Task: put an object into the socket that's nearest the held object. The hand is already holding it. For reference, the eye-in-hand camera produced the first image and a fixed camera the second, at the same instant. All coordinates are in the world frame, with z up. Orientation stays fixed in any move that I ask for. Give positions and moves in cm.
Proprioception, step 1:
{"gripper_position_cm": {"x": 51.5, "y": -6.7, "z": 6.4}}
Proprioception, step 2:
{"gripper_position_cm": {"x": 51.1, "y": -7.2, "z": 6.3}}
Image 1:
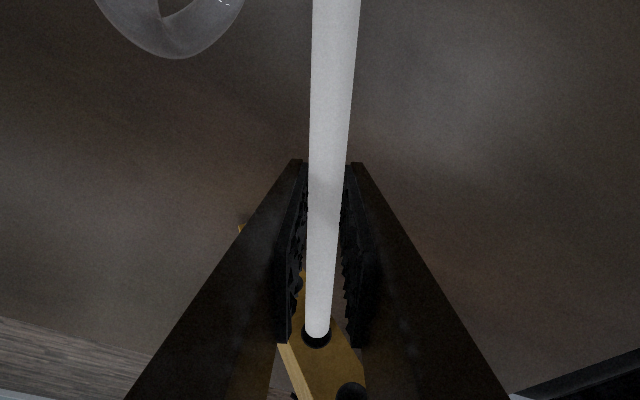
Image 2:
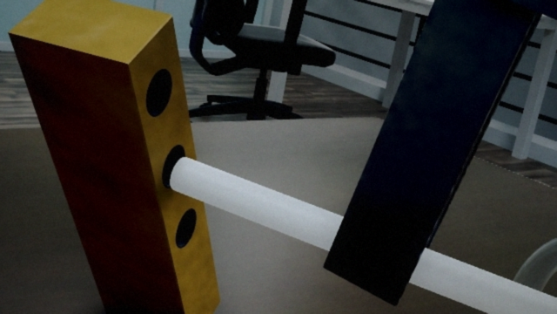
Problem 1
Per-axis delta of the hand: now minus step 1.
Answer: {"x": -0.4, "y": -0.5, "z": -0.1}
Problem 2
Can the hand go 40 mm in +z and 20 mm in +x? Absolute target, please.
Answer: {"x": 53.1, "y": -7.2, "z": 10.3}
